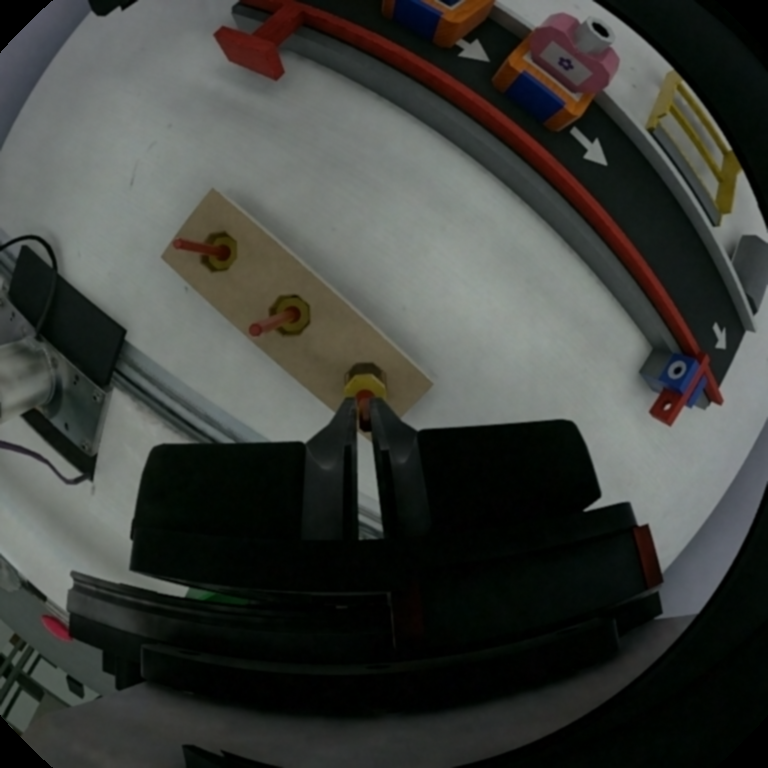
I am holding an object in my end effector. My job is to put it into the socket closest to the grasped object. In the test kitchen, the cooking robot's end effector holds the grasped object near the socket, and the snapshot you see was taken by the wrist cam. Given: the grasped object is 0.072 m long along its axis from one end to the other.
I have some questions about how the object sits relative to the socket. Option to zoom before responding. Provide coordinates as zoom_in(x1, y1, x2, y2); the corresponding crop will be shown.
zoom_in(310, 350, 420, 460)
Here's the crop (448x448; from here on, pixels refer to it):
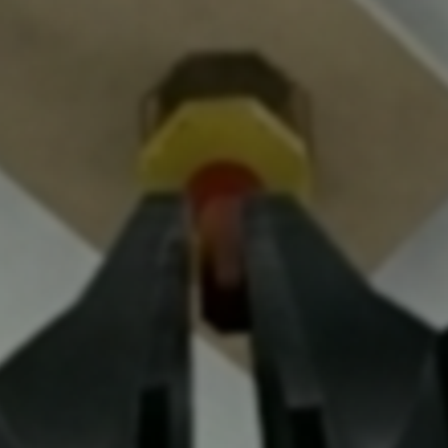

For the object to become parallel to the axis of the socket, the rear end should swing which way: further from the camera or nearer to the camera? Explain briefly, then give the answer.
Leading end at [222, 150]
50 mm back along its center line: [227, 248]
If it were straight, that would be at [229, 277]
The difference has a component of 28.3 px nearer to the camera
At about 8.52 px/mm, that's 28.3 / 8.52 = 3.3 mm
Its rear end leans asin(3.3 / 50) = 4° that way, so its leading end points further from the camera
Answer: Further

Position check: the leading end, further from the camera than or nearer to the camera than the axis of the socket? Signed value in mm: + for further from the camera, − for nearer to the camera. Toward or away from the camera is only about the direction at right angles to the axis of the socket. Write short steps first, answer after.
Leading end at [222, 150], socket at [226, 131]
Gap along the axis ≈ 12.3 mm
Pushed straight in, it lands at [221, 127]
Its miss has a component of 4.4 px nearer to the camera
Scale that way ≈ 6.35 px/mm
Offset = 4.4 / 6.35 = 0.7 mm
Answer: -0.7
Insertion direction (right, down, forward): [-0.07, -0.27, 0.96]
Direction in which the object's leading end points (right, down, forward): [-0.07, -0.21, 0.98]
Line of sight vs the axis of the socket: 15°
